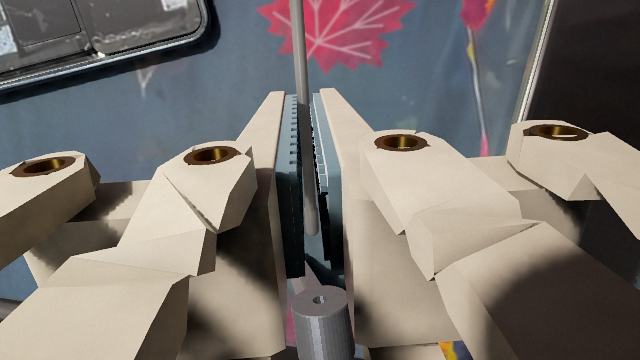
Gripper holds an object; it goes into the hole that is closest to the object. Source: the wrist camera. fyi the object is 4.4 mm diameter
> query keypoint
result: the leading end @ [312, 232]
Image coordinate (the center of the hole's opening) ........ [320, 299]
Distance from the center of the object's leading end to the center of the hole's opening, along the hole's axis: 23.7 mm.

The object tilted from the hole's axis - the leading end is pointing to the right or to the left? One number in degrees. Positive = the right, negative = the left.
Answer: -3

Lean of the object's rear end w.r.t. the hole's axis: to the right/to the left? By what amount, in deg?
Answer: 3° right

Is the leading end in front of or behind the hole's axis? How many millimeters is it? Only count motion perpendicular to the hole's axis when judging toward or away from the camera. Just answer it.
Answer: 0 mm

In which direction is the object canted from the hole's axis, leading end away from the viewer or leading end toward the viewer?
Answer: Away
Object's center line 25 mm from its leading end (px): [307, 162]
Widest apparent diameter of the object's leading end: 13 px
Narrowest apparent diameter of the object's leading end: 8 px
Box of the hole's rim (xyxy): [312, 295, 327, 303]
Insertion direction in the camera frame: [0.12, 0.97, 0.20]
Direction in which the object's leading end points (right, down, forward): [0.05, 0.89, 0.45]
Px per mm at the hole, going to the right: 3.0
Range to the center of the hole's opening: 13.0 cm
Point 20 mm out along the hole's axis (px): [312, 243]
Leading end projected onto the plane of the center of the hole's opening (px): [321, 299]
